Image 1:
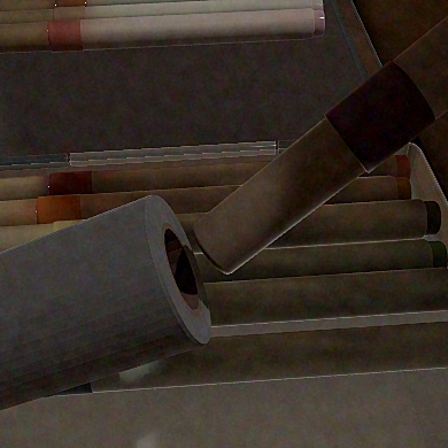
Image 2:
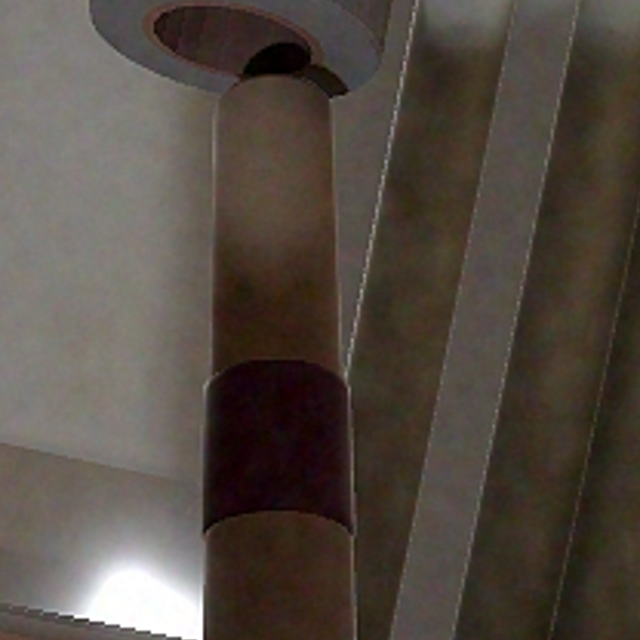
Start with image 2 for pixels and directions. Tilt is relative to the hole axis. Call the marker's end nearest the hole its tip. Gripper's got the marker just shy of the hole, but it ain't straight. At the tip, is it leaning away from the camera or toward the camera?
Away
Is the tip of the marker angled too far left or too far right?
Too far left
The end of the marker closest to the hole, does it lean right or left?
It leans left.
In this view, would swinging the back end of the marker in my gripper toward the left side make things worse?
No
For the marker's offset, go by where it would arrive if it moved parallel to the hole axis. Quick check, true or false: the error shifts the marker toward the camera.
False
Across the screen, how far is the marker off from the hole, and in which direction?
4.3 mm to the right
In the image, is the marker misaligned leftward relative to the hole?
No
